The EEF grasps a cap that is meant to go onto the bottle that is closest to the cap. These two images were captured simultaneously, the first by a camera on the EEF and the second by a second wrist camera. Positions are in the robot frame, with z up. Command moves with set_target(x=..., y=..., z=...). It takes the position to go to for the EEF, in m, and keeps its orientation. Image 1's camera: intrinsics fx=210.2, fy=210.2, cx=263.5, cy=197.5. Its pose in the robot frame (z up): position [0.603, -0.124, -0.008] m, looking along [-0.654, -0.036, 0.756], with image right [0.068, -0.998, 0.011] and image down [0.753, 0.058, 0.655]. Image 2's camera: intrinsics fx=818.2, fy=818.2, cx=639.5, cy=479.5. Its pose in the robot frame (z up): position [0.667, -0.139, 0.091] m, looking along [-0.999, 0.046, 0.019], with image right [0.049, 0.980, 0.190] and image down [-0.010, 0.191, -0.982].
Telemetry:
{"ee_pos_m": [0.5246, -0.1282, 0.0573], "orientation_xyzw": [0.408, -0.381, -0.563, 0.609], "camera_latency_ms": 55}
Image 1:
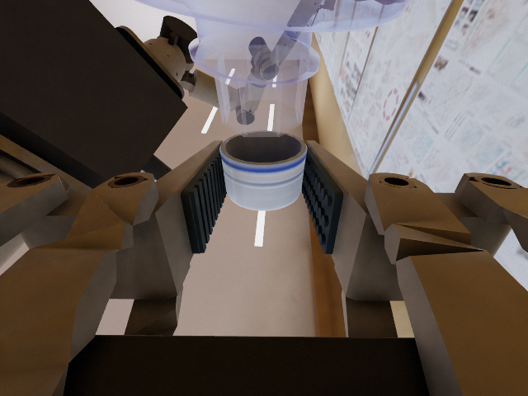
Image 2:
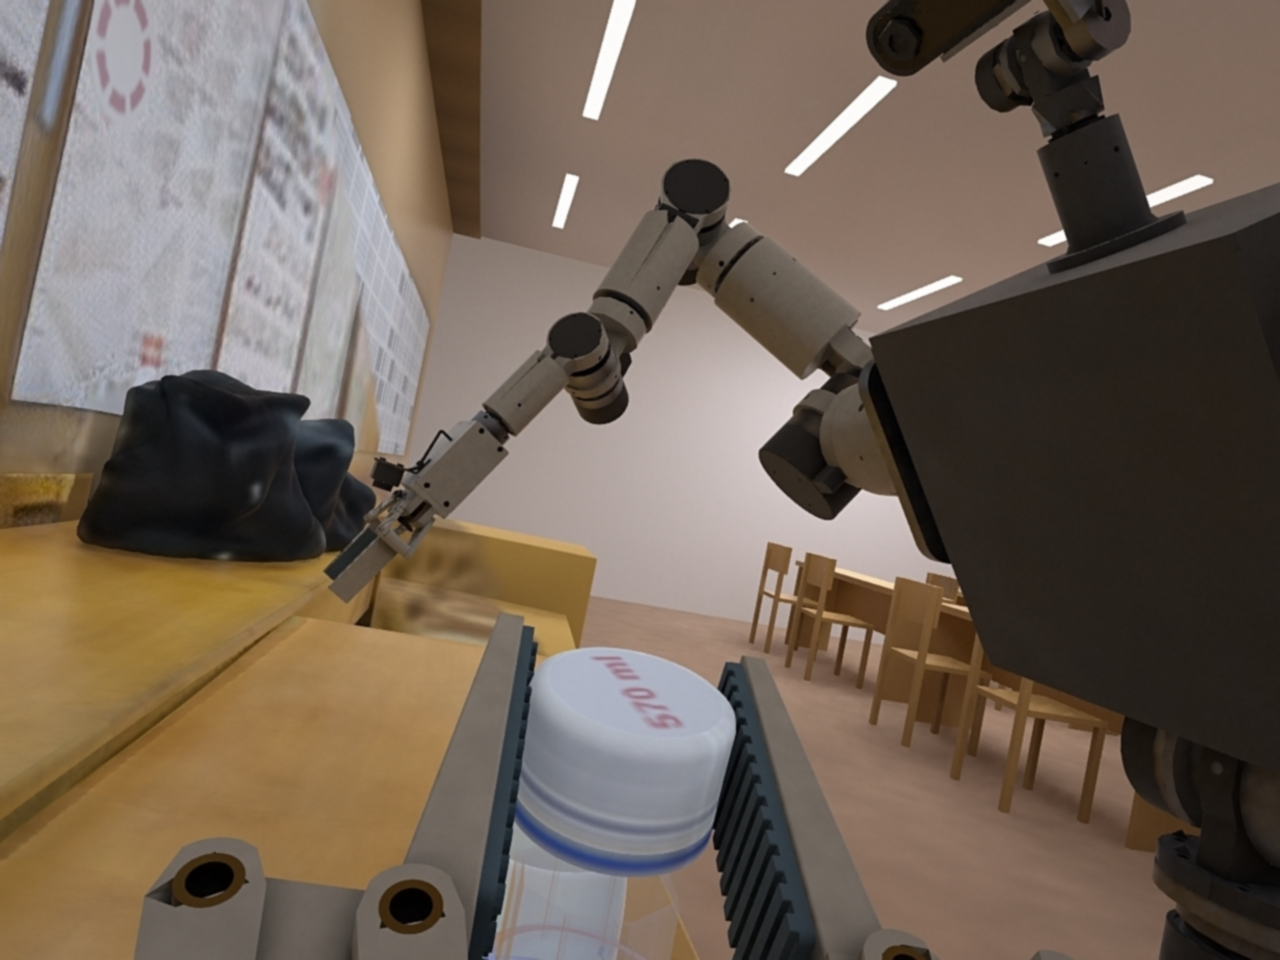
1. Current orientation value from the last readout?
[0.408, -0.381, -0.563, 0.609]
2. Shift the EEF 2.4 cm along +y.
set_target(x=0.5246, y=-0.1042, z=0.0573)
